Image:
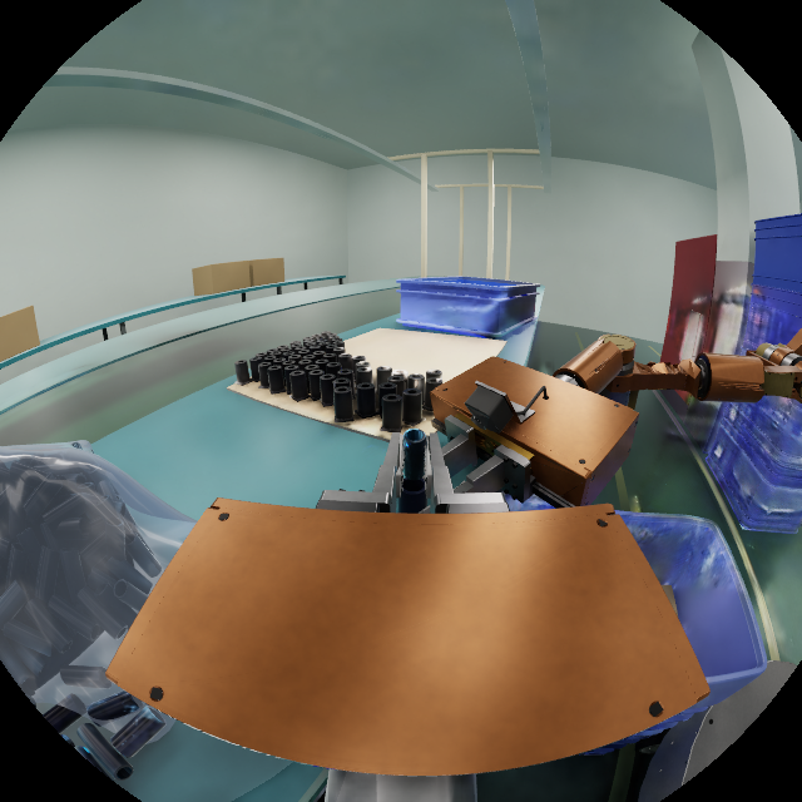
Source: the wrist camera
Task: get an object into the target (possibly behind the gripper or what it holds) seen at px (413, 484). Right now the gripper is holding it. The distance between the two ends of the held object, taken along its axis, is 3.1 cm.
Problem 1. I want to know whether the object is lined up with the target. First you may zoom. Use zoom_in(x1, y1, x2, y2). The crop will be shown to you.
zoom_in(360, 400, 490, 530)
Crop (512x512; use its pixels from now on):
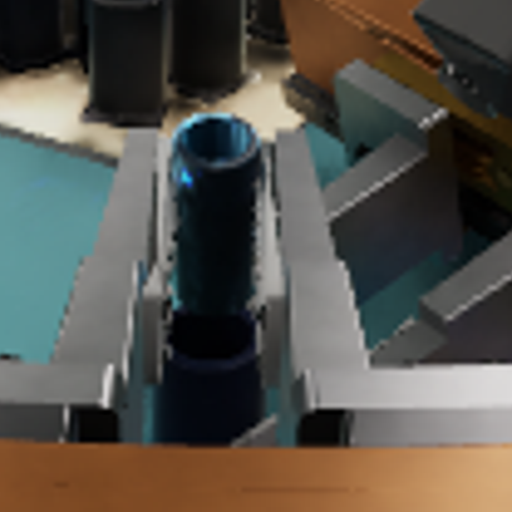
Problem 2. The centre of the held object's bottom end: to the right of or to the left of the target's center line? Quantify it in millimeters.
right, 0.5 mm
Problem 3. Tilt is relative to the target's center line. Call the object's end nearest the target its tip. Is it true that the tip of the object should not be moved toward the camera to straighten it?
No
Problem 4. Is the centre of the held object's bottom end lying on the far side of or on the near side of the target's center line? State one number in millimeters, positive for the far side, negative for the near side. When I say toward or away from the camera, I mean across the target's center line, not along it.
0.1
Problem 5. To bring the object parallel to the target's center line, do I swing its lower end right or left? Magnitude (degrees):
left, 1 deg
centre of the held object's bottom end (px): (214, 288)
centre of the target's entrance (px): (210, 332)
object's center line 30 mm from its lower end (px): (216, 144)
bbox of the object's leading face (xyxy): [174, 259, 255, 319]
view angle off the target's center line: 51 deg
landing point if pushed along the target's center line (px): (213, 332)
